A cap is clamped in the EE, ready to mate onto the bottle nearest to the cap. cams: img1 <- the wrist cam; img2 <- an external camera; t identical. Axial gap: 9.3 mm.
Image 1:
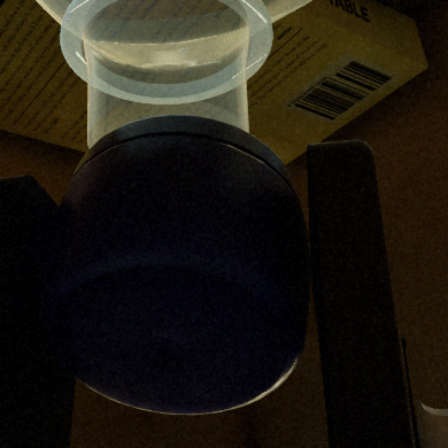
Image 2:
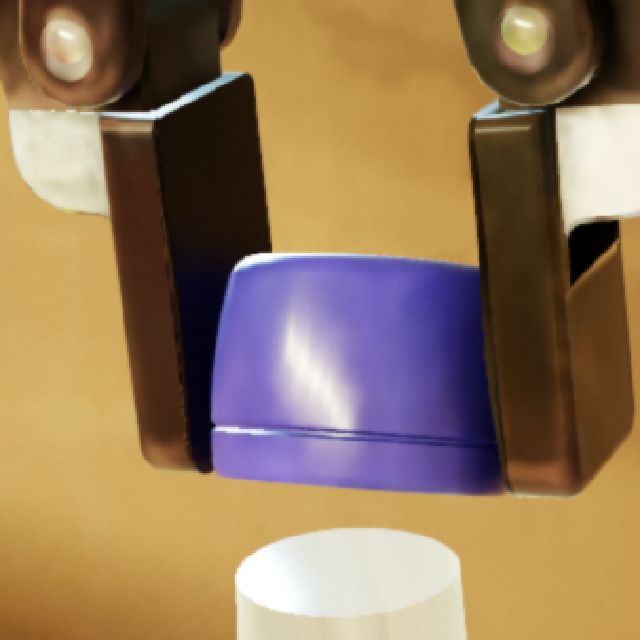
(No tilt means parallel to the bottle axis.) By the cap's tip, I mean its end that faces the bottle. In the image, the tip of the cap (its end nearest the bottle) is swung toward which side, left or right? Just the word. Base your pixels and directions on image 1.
right

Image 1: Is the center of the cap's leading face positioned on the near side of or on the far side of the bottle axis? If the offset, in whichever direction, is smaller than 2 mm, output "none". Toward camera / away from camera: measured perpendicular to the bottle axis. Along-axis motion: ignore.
none

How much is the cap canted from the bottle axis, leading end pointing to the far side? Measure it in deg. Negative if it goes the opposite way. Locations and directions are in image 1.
20

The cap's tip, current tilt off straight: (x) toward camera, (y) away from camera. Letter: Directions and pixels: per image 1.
y
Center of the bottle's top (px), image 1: (168, 144)
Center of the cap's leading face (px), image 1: (184, 202)
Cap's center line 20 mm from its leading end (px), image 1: (170, 329)
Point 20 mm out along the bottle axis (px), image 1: (171, 282)
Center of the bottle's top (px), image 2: (348, 569)
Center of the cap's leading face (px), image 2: (361, 485)
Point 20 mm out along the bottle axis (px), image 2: (335, 383)
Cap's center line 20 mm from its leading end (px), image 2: (375, 286)
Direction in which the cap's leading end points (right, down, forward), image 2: [-0.07, 1.00, -0.01]
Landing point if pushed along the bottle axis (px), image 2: (366, 571)
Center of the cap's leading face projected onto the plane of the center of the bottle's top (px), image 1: (182, 142)
